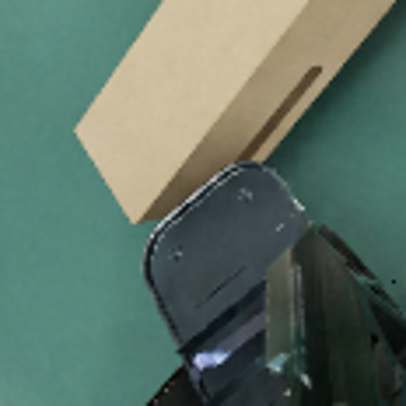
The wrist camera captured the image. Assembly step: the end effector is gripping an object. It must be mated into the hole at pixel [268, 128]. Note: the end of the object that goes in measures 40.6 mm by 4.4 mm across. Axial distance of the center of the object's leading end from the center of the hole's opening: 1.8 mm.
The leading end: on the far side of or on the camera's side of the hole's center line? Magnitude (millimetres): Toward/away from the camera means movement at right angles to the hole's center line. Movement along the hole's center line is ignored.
Can't tell exactly from this view: probably between 7.0 mm to the camera's side and 3.0 mm to the far side. I'd look again from closer, or from another side.
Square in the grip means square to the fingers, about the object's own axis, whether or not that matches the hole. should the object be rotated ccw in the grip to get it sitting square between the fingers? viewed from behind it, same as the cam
yes
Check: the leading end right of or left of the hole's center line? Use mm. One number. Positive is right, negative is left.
-24.6
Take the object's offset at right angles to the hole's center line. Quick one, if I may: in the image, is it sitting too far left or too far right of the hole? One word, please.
left
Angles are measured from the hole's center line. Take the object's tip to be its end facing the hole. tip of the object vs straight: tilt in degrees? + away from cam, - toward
+10°
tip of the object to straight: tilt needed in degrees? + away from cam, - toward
-10°
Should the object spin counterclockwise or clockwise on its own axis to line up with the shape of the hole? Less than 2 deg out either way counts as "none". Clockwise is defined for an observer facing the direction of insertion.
counterclockwise
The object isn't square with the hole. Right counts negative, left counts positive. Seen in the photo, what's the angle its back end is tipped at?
3°
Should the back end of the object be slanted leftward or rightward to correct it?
It should be slanted rightward.
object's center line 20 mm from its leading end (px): (234, 266)
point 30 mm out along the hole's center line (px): (347, 228)
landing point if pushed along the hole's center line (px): (190, 192)
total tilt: 10 deg
